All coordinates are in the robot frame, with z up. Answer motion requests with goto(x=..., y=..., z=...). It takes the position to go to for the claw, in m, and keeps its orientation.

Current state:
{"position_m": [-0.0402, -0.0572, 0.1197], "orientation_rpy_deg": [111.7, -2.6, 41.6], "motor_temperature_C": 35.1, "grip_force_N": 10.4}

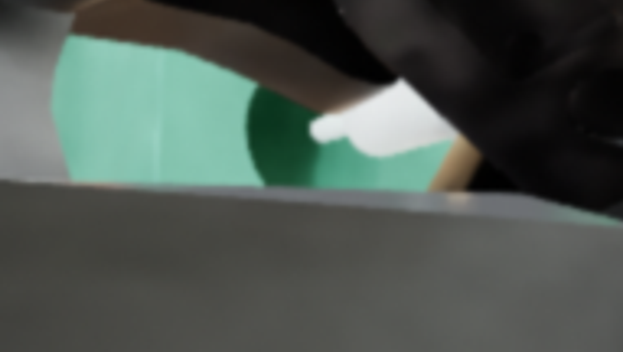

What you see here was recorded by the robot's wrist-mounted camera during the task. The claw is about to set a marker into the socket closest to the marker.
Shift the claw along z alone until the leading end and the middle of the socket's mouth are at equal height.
goto(x=-0.0402, y=-0.0572, z=0.1143)
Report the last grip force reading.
10.4 N
